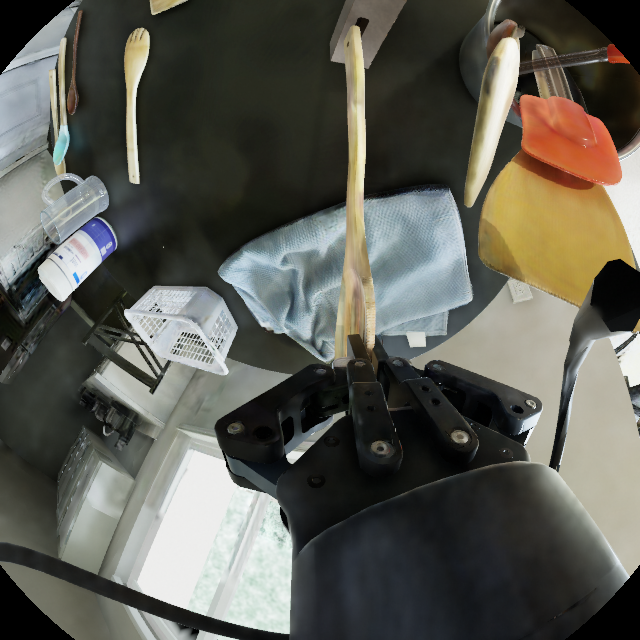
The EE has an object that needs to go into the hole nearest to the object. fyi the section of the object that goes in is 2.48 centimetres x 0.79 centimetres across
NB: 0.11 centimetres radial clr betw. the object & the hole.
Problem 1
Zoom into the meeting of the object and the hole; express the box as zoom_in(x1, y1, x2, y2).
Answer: zoom_in(300, 0, 410, 110)
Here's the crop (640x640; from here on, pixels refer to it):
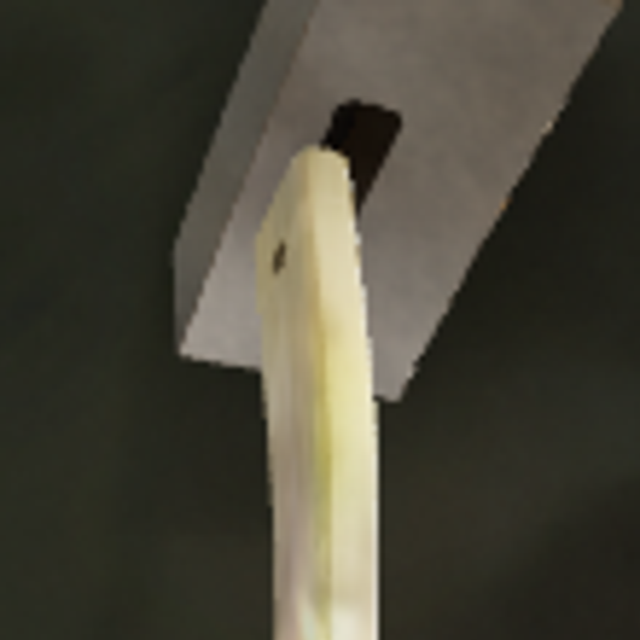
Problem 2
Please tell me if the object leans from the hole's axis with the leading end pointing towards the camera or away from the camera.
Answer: Towards
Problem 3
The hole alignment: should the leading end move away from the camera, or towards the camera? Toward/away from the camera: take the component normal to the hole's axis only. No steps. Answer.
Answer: Away
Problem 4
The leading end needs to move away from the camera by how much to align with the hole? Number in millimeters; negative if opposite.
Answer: 5
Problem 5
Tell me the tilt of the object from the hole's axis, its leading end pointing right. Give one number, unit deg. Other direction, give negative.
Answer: 3
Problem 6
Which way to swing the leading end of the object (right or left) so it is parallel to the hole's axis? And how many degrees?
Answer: Left, 3 deg
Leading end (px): (300, 194)
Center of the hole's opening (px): (346, 166)
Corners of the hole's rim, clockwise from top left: (342, 95), (408, 112), (350, 233), (288, 219)
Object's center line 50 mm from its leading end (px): (310, 412)
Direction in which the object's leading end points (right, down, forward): [0.02, -0.99, -0.16]
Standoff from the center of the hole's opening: 16 mm
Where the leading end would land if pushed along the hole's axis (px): (293, 147)
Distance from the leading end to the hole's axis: 9 mm
